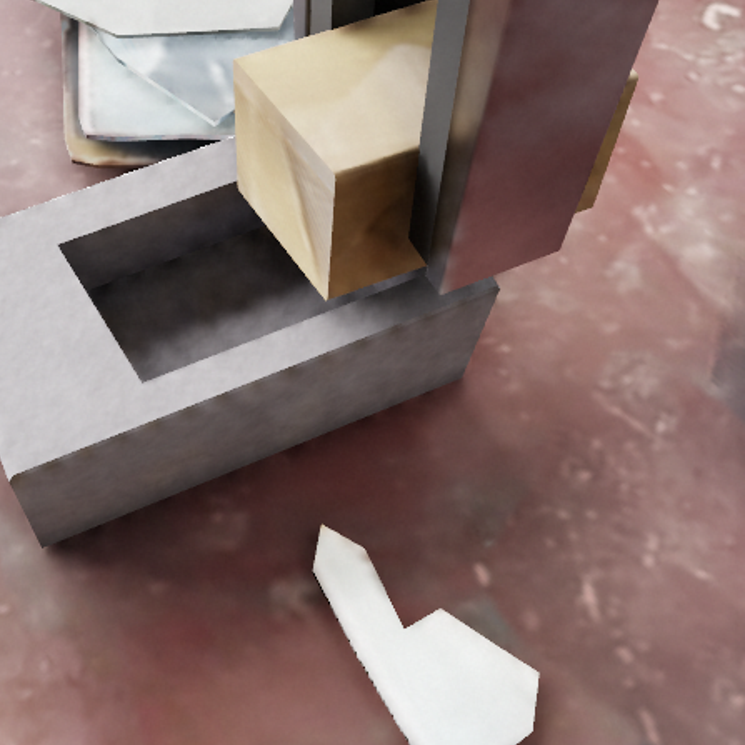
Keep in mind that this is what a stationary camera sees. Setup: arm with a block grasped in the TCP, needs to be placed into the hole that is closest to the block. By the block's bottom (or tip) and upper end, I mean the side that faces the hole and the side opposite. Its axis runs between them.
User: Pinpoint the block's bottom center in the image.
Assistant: (411, 199)

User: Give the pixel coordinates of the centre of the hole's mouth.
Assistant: (236, 260)

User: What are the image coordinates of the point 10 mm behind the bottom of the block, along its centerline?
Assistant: (418, 156)

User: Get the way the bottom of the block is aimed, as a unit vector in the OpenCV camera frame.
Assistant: [0.05, 0.55, 0.83]

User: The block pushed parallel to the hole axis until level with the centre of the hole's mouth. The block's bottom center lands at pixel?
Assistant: (409, 208)

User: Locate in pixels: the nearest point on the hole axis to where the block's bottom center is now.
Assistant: (236, 251)

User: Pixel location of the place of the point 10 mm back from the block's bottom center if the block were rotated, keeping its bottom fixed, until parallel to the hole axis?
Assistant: (421, 161)

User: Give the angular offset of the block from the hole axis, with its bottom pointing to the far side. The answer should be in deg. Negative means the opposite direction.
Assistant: -6.9

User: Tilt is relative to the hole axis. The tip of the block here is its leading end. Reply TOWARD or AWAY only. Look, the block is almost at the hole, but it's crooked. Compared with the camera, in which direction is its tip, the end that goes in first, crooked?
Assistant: TOWARD

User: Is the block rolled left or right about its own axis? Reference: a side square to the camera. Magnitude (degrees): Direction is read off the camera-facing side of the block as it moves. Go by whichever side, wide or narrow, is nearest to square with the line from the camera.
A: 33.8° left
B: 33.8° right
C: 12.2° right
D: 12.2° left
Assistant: B

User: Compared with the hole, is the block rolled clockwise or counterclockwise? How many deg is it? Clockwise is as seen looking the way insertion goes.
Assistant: 1.4° clockwise

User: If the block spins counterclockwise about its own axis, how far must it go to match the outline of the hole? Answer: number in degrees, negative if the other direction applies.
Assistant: +1.4

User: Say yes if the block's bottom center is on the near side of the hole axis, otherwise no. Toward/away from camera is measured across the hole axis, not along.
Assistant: No

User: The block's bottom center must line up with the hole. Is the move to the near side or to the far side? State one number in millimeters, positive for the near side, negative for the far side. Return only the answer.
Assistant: +15.5

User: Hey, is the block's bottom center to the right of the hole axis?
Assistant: Yes

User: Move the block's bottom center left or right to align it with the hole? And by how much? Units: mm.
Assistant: 28.6 mm left

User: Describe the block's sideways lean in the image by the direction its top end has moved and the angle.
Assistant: Left, 3.3°
